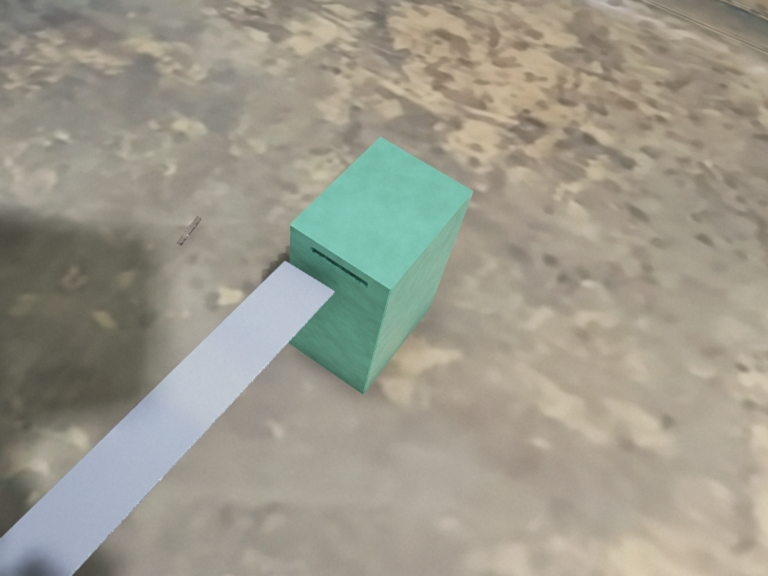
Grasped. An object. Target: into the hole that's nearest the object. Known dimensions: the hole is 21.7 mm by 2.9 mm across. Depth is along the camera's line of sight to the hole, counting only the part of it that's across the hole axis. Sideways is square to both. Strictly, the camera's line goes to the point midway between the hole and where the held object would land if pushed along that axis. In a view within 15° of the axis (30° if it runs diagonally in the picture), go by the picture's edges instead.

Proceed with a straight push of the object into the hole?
No. Roll the object 5° clockwise, as seen from its back end. Shift the object 0.0045 m to the right and 0.0091 m nearer to the camera. Then slide it straight in.

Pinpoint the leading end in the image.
(309, 276)

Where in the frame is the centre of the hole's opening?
(338, 266)

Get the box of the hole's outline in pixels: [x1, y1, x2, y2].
[309, 245, 368, 288]

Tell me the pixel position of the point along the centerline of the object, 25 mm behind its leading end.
(256, 331)

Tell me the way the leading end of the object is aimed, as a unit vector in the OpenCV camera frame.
[0.57, -0.65, 0.50]

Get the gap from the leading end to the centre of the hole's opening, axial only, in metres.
0.0044 m

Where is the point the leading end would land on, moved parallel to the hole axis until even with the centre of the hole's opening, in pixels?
(318, 267)
